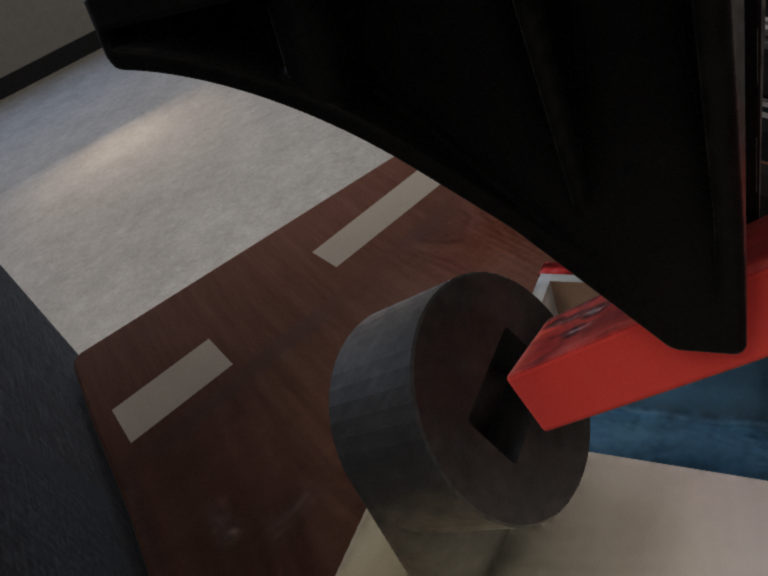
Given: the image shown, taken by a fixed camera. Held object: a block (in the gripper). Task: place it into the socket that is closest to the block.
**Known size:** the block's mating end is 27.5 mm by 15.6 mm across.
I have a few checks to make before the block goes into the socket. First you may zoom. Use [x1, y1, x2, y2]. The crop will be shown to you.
[308, 116, 768, 576]
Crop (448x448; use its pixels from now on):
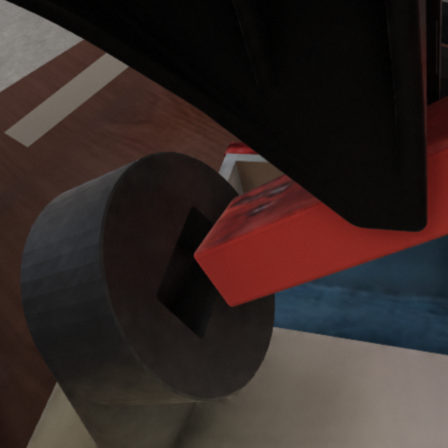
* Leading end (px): (230, 250)
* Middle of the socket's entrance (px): (197, 269)
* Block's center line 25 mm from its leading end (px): (320, 213)
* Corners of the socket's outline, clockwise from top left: (192, 203), (234, 245), (202, 340), (154, 297)
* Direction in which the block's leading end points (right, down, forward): [-0.62, 0.40, 0.67]
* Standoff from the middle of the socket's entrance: 6.2 mm
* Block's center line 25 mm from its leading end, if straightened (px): (322, 227)
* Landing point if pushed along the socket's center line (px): (210, 255)
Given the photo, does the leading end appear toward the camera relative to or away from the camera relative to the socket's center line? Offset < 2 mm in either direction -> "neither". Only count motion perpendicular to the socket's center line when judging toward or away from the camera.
Away
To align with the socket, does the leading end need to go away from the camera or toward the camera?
Toward
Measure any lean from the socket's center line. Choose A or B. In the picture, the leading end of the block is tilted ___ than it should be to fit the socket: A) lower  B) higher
A
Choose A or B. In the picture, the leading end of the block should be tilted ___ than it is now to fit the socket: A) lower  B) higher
B
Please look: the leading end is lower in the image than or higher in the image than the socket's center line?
Higher
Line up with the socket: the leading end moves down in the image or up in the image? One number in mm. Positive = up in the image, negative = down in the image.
-2.4
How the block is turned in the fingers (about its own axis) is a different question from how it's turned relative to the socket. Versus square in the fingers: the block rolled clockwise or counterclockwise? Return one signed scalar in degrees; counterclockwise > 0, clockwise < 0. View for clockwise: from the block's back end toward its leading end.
-5
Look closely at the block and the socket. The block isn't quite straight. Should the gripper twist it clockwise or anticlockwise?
anticlockwise
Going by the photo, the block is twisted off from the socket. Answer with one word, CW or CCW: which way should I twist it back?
CCW
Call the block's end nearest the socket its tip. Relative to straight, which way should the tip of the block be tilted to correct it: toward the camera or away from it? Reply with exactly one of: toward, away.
away
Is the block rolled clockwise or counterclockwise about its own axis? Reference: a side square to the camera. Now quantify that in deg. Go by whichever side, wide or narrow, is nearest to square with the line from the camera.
Counterclockwise, 21 degrees
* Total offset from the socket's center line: 6.6 mm
